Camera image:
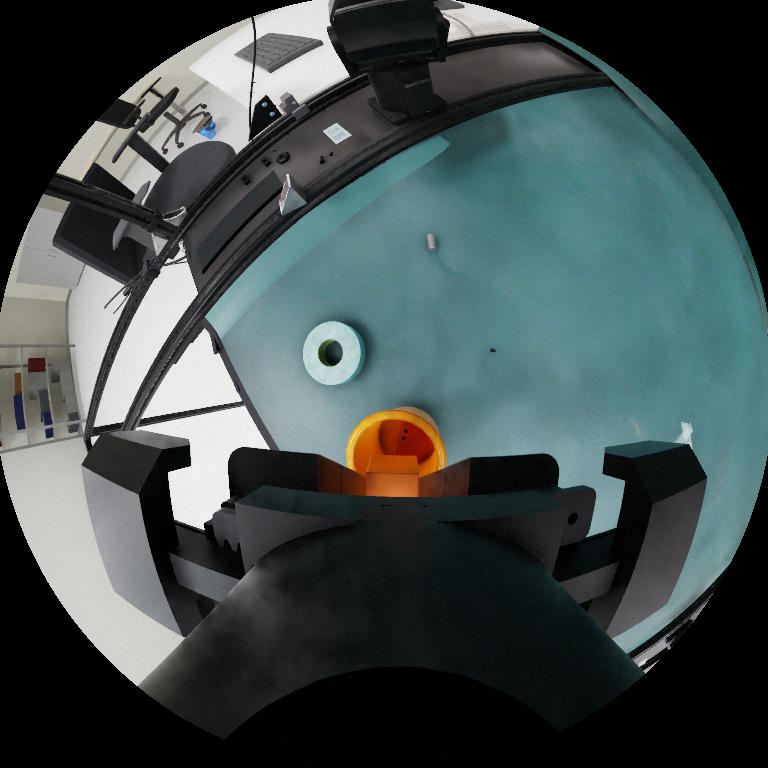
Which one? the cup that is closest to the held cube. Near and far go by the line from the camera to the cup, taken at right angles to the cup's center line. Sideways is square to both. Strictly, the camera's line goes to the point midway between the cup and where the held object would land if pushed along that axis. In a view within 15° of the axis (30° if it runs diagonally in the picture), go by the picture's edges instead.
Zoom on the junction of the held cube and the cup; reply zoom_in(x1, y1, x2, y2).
zoom_in(300, 360, 500, 560)
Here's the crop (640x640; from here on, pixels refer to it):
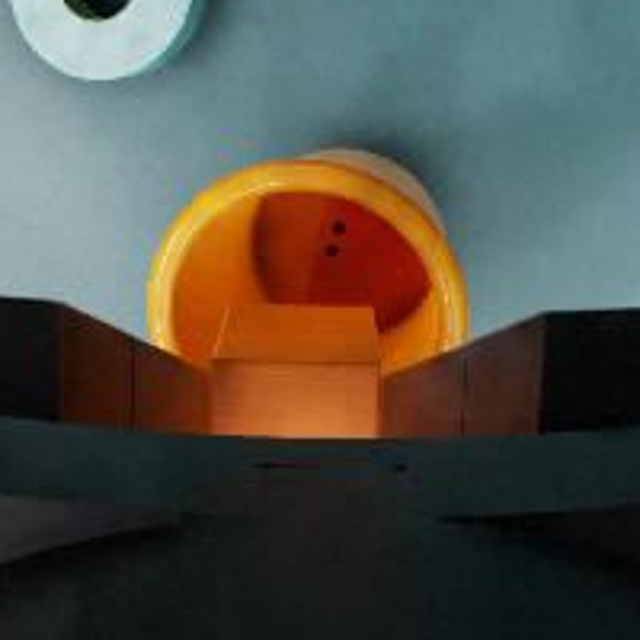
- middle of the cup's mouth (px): (301, 324)
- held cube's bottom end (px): (299, 368)
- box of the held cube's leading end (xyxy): [227, 302, 372, 430]
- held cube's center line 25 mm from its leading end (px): (295, 434)
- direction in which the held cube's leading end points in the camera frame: [0.06, -0.09, 0.99]
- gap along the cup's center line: 2.4 mm
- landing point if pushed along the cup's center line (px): (301, 363)
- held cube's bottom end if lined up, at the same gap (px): (298, 329)

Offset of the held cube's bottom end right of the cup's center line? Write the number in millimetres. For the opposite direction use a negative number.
3.4

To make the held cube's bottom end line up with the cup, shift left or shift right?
left

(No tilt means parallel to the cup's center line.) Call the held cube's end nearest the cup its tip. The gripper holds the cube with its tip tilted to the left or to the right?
The tip is tilted to the left.

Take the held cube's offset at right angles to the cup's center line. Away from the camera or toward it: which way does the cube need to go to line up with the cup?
toward

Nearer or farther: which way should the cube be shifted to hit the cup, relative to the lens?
Nearer
